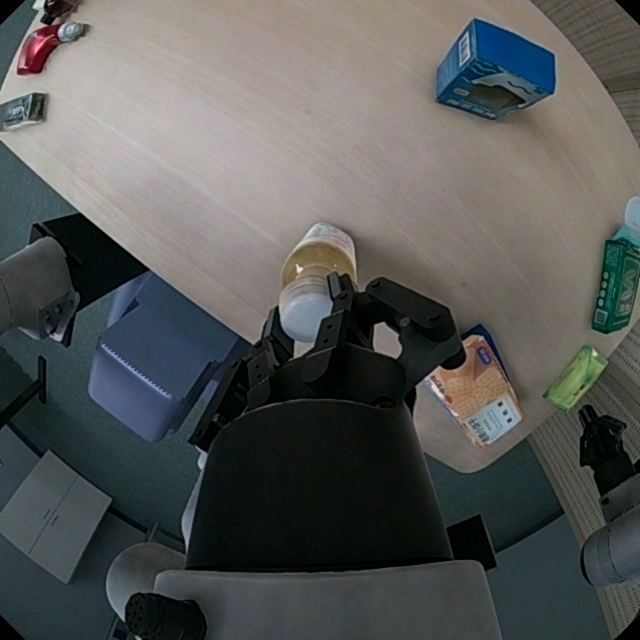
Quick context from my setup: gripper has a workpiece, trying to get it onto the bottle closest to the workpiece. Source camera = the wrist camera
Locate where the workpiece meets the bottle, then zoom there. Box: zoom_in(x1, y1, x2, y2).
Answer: zoom_in(240, 230, 360, 350)
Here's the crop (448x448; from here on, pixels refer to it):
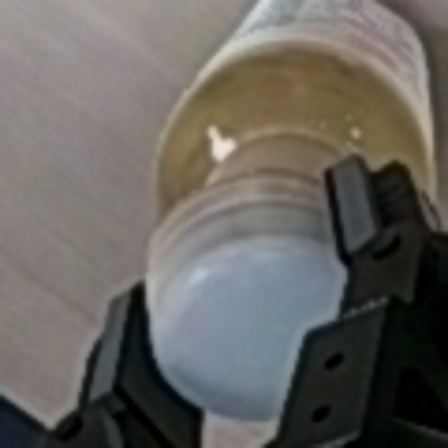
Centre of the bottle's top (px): [275, 258]
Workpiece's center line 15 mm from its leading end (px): [266, 320]
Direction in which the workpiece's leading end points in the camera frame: [-0.13, -0.64, 0.76]
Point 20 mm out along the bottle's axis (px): [265, 300]
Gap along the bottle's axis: 7.0 mm
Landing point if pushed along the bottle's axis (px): [262, 254]
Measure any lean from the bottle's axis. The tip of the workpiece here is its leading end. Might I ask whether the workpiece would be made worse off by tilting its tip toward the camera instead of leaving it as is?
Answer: Yes
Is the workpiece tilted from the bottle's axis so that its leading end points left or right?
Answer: Left
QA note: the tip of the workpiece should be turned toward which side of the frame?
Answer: Right
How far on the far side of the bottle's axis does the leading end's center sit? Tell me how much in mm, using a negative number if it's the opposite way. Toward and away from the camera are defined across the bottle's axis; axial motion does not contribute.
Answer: 0.0
